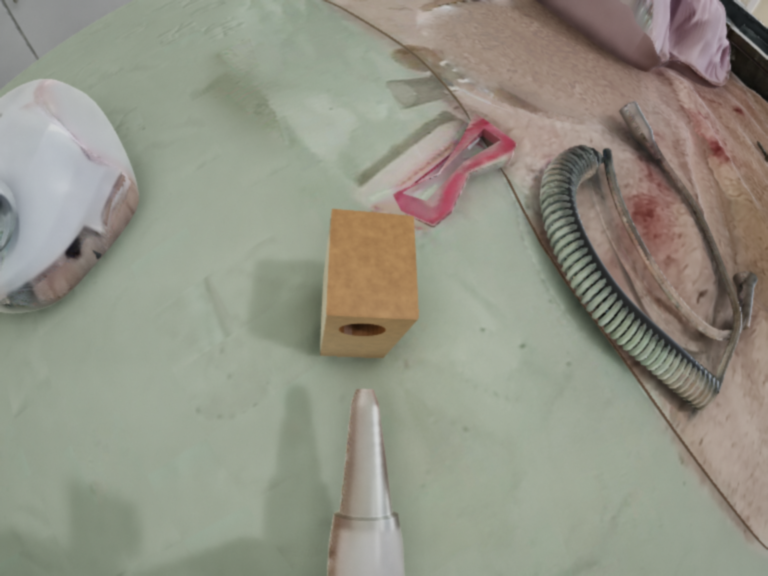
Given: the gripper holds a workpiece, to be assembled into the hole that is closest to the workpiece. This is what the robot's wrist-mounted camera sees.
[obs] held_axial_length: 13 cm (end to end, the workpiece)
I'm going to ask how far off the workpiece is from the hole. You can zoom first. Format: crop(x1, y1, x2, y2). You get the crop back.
crop(230, 250, 520, 540)
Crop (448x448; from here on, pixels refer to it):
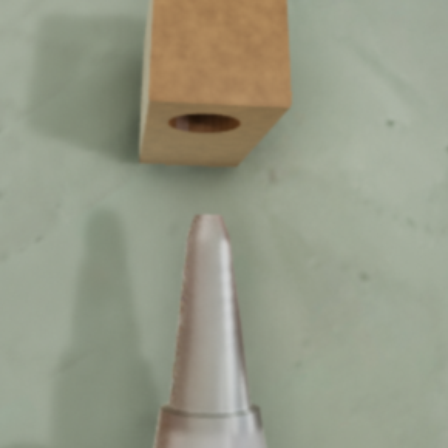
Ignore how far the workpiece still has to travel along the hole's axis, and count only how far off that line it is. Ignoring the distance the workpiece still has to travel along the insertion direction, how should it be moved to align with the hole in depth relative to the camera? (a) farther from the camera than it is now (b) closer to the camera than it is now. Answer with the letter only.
b
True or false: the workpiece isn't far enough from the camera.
False
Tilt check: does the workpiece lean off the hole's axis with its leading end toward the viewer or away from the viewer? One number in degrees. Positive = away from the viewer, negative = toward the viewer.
-1
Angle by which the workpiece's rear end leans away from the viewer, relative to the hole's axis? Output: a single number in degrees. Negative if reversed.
+1
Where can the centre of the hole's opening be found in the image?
(204,123)
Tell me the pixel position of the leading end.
(208,215)
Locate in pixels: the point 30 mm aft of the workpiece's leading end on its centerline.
(208,379)
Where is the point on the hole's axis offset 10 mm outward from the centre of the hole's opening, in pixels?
(204,177)
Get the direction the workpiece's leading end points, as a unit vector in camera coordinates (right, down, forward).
[-0.01, -0.93, 0.37]
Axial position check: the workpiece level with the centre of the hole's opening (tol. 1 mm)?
No
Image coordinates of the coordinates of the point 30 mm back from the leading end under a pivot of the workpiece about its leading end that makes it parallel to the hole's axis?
(208,380)
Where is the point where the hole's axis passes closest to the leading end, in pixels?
(204,213)
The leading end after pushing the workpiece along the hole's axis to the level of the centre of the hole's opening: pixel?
(208,127)
